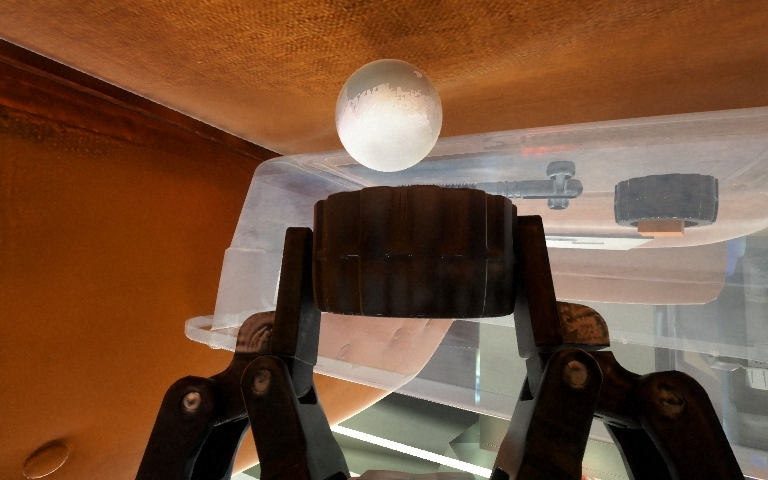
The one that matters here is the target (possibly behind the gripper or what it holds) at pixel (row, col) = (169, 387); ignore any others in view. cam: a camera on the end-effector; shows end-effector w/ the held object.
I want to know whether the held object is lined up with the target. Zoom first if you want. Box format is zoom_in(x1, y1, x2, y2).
zoom_in(260, 40, 610, 390)
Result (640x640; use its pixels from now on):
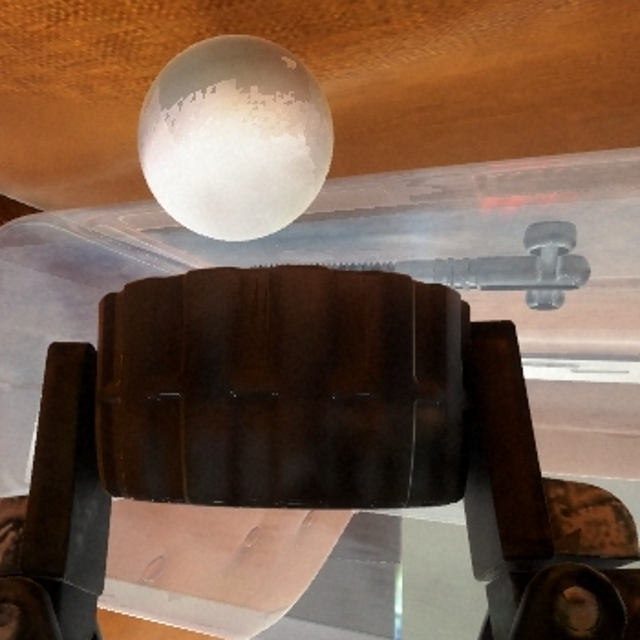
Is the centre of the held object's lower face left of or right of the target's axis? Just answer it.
right
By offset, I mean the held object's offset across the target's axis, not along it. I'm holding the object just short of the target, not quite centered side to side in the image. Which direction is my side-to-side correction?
Leftward.
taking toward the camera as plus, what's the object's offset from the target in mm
+9.0 mm
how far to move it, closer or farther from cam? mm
farther, 9.0 mm
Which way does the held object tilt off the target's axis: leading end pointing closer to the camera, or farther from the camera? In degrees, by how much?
2.5° farther
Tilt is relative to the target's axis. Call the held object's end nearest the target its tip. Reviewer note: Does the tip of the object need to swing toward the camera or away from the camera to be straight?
The tip needs to swing 2.5° toward the camera.
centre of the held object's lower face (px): (280, 310)
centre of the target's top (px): (233, 236)
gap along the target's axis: 0.0153 m
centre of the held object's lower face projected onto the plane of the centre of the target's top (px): (281, 222)
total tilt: 2.6°
